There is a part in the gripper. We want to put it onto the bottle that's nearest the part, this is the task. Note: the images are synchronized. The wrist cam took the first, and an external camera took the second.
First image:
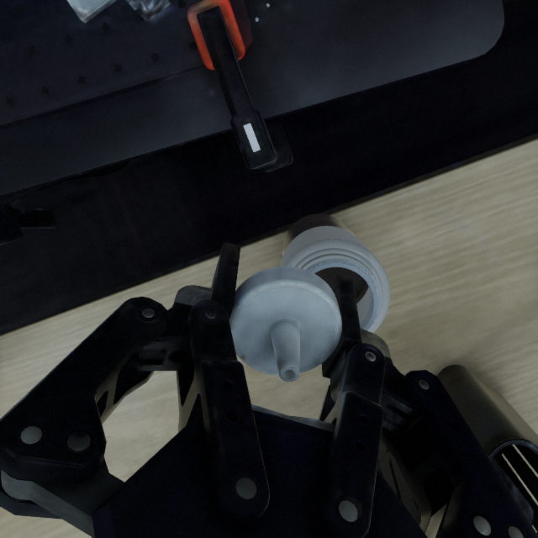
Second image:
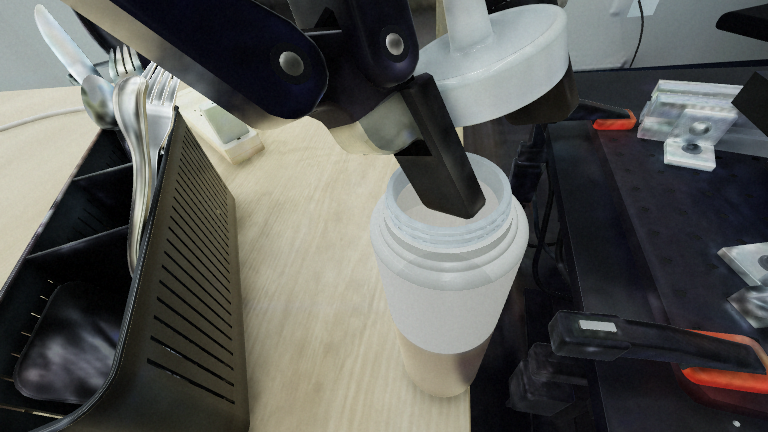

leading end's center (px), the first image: (283, 315)
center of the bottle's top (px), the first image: (335, 304)
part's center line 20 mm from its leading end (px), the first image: (287, 347)
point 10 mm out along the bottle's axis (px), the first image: (337, 311)
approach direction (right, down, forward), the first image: [0.05, -0.19, 0.98]
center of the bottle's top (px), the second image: (446, 185)
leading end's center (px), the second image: (480, 85)
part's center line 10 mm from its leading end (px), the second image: (472, 46)
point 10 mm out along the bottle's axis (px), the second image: (447, 155)
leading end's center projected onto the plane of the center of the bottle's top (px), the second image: (473, 146)
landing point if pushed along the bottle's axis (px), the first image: (284, 301)
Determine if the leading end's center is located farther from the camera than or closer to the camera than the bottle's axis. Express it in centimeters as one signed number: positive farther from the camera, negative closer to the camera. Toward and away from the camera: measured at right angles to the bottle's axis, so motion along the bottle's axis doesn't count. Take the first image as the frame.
-0.33
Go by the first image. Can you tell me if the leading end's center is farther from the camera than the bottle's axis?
no
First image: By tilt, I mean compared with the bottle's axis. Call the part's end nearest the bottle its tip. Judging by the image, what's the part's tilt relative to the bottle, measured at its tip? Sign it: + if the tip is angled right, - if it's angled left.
-3°
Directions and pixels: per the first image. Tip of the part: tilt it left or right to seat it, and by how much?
Right by 3°
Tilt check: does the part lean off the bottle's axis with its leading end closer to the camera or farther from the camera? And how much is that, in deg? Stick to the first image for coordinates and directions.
16° closer
